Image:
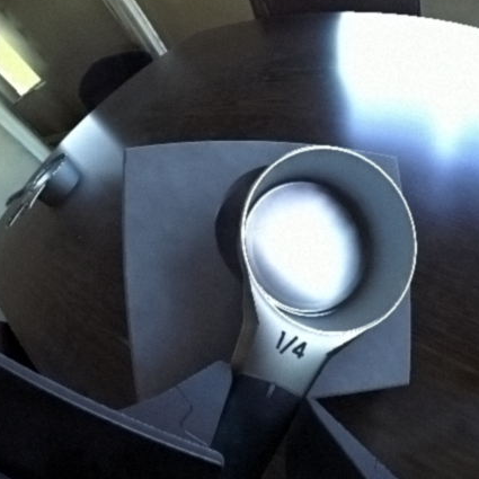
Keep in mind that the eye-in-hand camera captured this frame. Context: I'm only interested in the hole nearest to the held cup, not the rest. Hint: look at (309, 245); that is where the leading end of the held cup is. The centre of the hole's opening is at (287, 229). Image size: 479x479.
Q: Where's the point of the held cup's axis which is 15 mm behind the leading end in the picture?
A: (325, 241)
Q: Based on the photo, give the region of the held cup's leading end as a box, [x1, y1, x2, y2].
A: [237, 177, 371, 317]
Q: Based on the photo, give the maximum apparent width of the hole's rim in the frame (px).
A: 141
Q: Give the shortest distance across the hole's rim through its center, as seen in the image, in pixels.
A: 131
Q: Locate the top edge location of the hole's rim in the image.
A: (286, 164)
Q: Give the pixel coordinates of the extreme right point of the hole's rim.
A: (352, 234)
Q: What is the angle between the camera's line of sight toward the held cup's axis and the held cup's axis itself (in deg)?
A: 22
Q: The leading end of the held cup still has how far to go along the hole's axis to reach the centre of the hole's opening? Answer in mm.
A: 10 mm
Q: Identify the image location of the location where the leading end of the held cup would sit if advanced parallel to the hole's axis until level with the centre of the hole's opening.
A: (301, 250)
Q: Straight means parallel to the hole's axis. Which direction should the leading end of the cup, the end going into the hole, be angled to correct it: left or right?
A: right
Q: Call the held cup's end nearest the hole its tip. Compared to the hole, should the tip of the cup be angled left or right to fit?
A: Right.
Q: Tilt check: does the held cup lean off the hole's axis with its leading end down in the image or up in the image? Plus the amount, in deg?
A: 4° up
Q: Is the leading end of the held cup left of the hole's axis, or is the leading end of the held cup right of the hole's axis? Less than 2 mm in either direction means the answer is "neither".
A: Right
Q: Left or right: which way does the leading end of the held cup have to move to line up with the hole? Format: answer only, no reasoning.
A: Left
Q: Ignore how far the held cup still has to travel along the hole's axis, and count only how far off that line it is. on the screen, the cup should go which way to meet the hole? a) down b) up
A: b
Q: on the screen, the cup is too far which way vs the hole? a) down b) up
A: a
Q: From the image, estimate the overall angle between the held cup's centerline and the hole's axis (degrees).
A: 4
